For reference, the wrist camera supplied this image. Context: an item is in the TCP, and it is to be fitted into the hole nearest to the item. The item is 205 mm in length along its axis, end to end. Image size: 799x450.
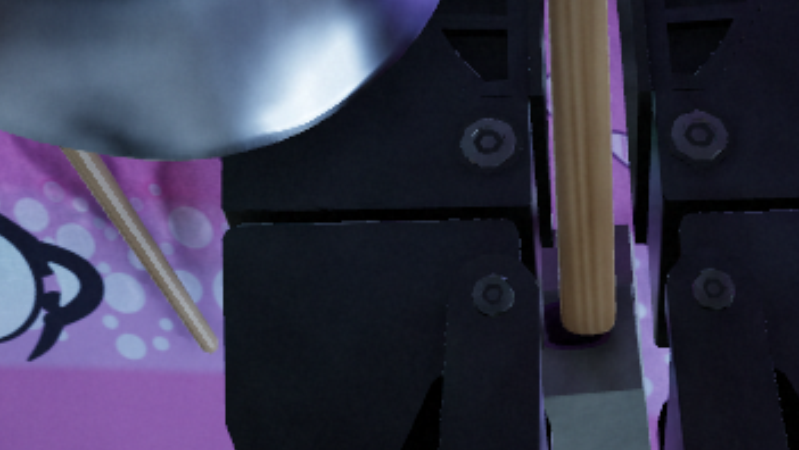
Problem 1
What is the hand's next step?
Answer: Tilt the item's back end 4° left and 5° closer to the camera, pivoting on its leading end. Shift the item 2.8 mm left and 0.6 mm farther from the camera. Then slide it straight in.
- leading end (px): (588, 323)
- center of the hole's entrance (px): (573, 324)
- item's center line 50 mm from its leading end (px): (582, 146)

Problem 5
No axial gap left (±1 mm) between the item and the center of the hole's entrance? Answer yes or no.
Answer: yes
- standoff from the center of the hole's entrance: 0.5 mm
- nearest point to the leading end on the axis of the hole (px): (573, 323)
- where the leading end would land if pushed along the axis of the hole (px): (588, 324)
